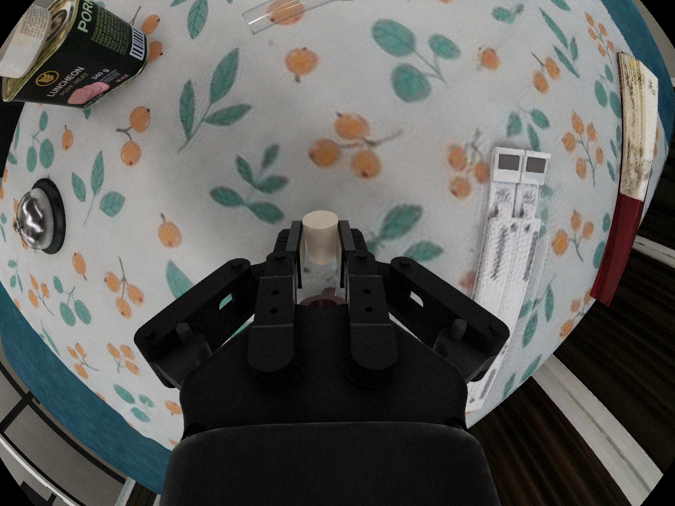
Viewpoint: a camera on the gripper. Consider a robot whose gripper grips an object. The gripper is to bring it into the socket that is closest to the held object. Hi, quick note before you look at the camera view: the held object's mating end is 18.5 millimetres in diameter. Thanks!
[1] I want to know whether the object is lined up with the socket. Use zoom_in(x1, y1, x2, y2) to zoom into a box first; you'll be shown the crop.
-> zoom_in(250, 210, 410, 370)
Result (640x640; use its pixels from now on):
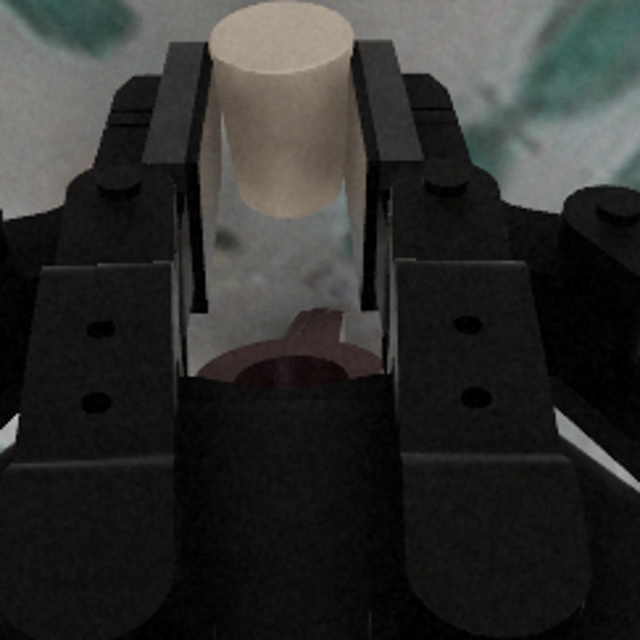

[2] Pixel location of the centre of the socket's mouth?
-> (291, 381)

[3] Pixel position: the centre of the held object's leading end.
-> (290, 186)

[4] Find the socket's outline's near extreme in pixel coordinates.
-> (292, 410)

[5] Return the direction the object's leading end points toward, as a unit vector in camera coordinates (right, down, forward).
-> [0.02, 0.79, 0.61]

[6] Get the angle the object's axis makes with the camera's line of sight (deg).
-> 52

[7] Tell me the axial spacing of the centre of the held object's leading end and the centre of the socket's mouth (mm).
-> 36

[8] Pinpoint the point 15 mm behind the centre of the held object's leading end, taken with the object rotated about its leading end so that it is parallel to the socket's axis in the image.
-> (284, 90)

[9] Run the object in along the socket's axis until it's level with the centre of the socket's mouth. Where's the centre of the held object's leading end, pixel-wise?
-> (303, 394)

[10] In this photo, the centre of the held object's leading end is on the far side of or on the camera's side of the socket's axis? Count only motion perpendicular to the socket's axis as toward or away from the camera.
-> camera's side

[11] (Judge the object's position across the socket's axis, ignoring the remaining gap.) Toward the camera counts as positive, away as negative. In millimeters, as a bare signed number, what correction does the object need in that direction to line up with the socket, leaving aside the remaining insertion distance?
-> -5

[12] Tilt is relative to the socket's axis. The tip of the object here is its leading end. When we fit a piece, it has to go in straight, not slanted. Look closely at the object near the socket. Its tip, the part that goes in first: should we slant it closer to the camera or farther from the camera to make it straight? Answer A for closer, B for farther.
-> A

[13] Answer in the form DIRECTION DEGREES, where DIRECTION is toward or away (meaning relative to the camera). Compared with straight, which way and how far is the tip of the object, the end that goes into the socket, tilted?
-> away 20

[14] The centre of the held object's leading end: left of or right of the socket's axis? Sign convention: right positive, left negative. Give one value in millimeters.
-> 2

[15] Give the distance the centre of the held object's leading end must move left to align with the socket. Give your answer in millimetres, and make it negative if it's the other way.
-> 2
